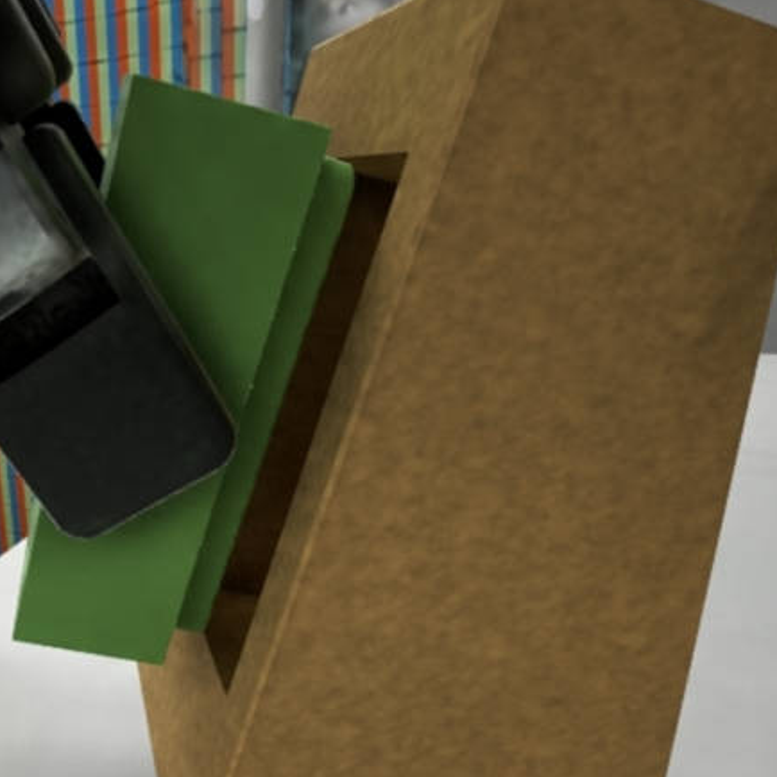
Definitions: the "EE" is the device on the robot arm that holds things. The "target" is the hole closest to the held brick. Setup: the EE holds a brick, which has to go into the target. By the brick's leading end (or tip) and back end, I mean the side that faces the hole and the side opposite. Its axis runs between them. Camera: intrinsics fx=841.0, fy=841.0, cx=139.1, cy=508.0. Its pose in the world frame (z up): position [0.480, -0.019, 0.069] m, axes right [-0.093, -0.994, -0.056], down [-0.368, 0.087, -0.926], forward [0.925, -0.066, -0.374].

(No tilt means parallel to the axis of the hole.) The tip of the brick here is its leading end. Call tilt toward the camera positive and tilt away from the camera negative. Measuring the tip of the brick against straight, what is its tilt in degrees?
+2°
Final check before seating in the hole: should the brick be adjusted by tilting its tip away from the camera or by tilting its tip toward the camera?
It should be adjusted by tilting its tip 2° away from the camera.
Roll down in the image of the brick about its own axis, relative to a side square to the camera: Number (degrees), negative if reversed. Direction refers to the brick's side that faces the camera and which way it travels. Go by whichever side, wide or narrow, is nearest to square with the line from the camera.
17
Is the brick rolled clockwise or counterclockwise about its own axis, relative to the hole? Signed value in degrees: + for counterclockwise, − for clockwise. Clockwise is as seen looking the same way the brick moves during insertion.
-7
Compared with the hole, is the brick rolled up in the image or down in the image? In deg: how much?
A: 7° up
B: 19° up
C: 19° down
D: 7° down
D
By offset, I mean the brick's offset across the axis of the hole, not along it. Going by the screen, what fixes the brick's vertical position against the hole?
Bring it lower
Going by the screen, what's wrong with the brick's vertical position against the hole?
It's high
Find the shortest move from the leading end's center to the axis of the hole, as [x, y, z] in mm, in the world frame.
[1.1, 0.7, -2.1]
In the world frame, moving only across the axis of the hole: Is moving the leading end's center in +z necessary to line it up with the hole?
no
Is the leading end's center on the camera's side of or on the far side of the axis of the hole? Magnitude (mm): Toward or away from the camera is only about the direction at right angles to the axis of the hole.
camera's side, 1.5 mm
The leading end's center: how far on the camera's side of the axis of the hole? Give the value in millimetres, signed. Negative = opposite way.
1.5
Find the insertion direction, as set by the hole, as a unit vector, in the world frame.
[0.00, -0.95, -0.30]
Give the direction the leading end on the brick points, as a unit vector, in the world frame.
[-0.03, -0.96, -0.29]
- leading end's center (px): (252, 397)
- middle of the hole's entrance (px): (272, 417)
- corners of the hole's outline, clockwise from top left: (314, 159), (409, 151), (226, 698), (187, 582)
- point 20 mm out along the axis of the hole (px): (123, 383)
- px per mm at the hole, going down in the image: 7.8
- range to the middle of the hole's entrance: 11.1 cm
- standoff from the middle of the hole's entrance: 3.6 mm
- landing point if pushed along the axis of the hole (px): (279, 404)
